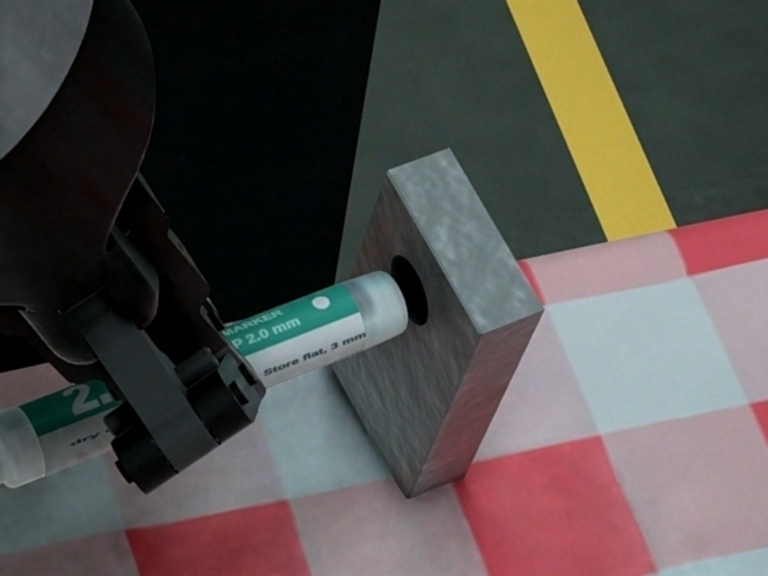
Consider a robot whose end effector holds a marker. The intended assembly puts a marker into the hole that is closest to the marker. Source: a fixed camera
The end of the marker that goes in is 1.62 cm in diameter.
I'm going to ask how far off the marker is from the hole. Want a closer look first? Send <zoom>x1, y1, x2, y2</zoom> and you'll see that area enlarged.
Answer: <zoom>210, 140, 490, 420</zoom>
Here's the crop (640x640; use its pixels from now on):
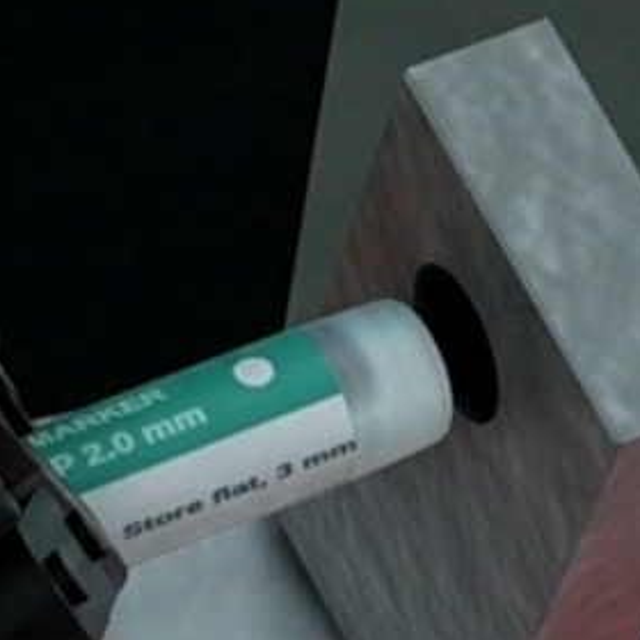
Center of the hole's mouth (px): (455, 343)
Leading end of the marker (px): (420, 366)
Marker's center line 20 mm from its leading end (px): (245, 434)
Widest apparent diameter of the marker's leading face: 152 px
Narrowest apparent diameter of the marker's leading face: 55 px
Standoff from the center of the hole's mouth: 2.4 mm
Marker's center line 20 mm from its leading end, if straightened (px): (245, 433)
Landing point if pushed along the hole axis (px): (441, 358)
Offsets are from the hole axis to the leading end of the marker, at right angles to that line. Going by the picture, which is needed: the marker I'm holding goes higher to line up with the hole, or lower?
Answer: higher
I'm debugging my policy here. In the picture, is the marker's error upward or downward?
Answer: Downward
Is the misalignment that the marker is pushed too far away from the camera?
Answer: Yes
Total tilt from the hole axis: 0 deg
